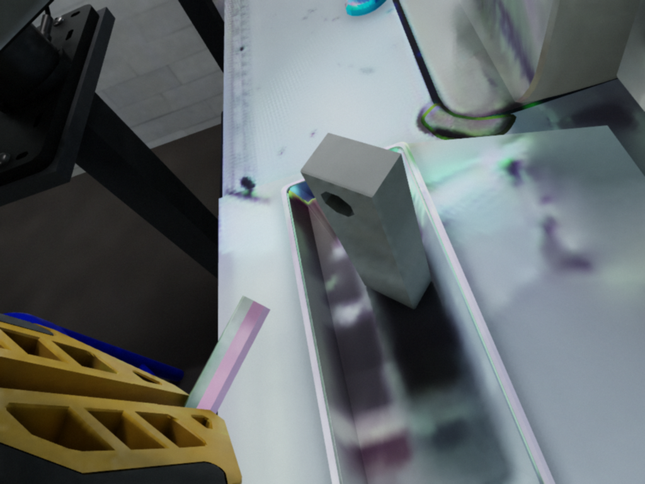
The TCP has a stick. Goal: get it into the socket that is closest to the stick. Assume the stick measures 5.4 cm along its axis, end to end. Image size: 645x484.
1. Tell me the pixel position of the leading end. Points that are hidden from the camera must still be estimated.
x=256, y=302

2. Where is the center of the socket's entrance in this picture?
x=337, y=204

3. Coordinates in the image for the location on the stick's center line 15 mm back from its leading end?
x=227, y=357

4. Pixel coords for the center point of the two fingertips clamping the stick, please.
x=197, y=426

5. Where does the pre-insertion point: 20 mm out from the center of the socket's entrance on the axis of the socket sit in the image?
x=297, y=263

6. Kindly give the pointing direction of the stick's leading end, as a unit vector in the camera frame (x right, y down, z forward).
[0.44, -0.87, 0.22]

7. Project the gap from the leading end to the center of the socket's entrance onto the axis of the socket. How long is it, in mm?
35 mm

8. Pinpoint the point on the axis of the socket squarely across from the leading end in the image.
x=265, y=309

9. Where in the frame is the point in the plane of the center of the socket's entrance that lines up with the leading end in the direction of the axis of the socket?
x=329, y=197

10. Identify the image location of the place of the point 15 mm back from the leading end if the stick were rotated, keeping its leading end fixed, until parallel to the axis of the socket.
x=220, y=354

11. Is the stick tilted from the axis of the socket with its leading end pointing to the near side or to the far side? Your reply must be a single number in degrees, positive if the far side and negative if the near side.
-3

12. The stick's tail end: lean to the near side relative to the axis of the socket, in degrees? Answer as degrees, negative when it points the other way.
-3

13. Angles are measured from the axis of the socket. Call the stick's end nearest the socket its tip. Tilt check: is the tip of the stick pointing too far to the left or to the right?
left

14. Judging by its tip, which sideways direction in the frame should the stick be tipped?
Right

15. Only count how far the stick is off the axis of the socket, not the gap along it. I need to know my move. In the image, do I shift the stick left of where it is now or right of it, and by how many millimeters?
Right of it, 3 mm

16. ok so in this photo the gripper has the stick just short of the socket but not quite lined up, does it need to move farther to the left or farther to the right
farther to the right

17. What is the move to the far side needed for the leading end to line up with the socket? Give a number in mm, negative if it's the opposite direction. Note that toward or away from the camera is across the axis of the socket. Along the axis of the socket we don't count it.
+1
